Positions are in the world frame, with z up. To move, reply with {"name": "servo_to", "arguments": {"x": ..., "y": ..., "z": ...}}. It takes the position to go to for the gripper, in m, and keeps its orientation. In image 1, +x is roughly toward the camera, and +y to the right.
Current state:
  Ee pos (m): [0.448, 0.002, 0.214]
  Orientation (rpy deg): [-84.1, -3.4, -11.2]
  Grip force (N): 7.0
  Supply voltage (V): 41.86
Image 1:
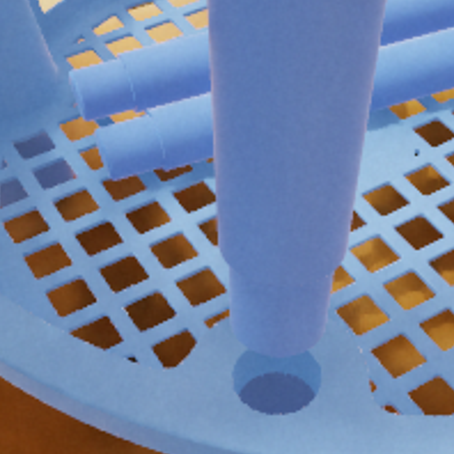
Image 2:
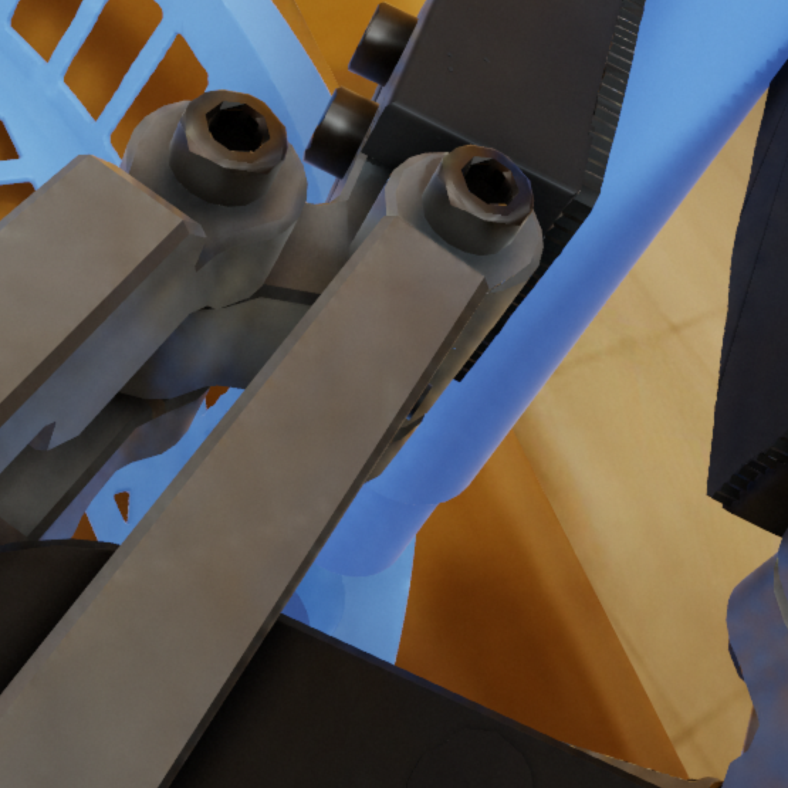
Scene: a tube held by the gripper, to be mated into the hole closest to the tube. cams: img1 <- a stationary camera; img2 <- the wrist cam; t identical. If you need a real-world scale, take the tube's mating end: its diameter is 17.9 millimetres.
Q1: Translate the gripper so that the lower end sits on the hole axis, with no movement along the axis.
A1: {"name": "servo_to", "arguments": {"x": 0.448, "y": 0.002, "z": 0.214}}

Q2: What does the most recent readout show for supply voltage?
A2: 41.86 V

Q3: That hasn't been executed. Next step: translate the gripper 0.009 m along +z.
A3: {"name": "servo_to", "arguments": {"x": 0.448, "y": 0.002, "z": 0.223}}
